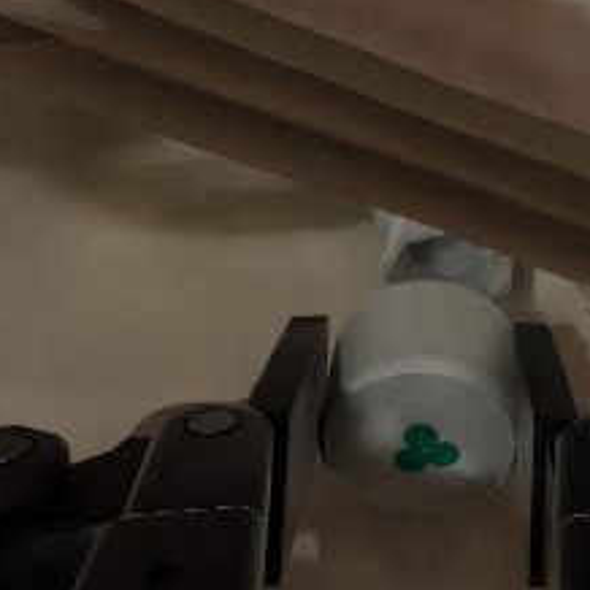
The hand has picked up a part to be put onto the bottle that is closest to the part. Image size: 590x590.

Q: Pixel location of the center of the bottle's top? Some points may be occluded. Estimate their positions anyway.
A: [444, 282]
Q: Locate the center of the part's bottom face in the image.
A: [427, 354]
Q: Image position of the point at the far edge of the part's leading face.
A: [416, 422]
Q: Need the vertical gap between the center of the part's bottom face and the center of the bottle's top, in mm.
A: 19 mm
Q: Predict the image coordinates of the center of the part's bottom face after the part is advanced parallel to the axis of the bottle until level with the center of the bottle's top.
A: [440, 280]
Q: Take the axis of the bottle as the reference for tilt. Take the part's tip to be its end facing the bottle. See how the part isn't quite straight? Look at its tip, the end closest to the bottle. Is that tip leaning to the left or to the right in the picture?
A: Left
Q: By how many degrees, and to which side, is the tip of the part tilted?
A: 4° to the left
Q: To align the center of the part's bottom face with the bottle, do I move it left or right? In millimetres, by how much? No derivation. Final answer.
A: Right, 1 mm
